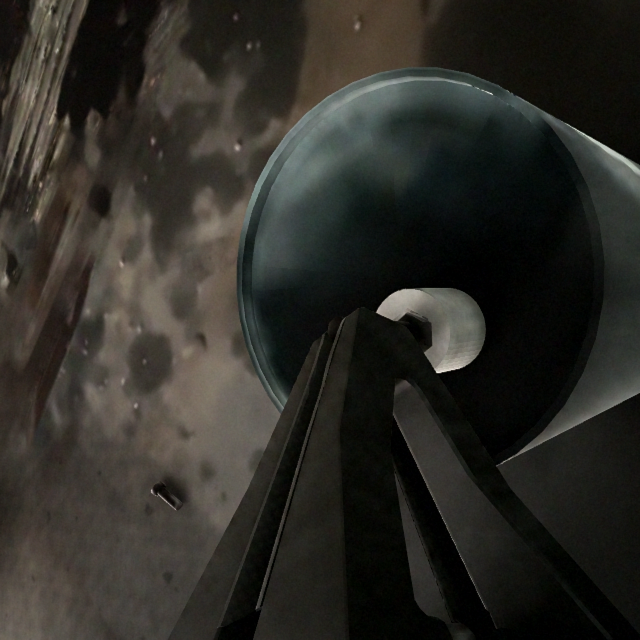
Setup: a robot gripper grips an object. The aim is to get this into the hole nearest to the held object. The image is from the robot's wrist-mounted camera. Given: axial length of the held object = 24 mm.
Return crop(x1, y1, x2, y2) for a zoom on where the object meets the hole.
crop(310, 230, 510, 430)
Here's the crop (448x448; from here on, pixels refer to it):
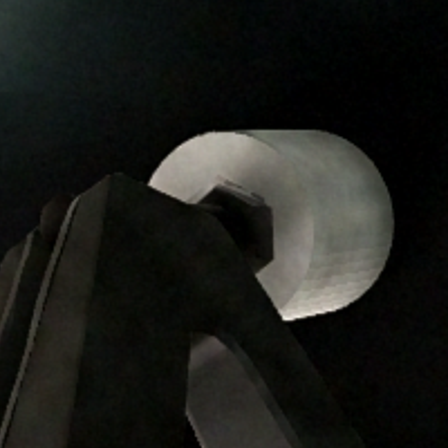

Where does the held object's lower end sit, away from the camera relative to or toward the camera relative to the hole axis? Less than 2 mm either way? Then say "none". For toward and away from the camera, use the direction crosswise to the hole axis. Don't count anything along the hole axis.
Toward

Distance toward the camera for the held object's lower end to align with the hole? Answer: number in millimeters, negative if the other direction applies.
-2.7
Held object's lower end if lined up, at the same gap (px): (215, 231)

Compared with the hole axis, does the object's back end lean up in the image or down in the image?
Up

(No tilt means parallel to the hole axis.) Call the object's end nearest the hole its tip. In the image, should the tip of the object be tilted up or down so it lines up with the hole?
up
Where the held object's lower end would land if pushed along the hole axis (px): (250, 235)
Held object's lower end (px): (242, 236)
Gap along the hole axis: 1.7 mm

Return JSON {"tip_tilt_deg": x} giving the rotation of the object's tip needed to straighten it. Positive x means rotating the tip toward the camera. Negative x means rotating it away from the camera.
{"tip_tilt_deg": -10}

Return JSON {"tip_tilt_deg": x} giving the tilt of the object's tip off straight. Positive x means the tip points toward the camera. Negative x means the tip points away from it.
{"tip_tilt_deg": 10}
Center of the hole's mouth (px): (223, 230)

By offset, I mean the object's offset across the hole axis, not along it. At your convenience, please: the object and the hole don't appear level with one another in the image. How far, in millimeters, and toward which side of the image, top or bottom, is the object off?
Toward the bottom, 0.7 mm

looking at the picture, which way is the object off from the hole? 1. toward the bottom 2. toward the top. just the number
1
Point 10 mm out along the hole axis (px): (169, 236)
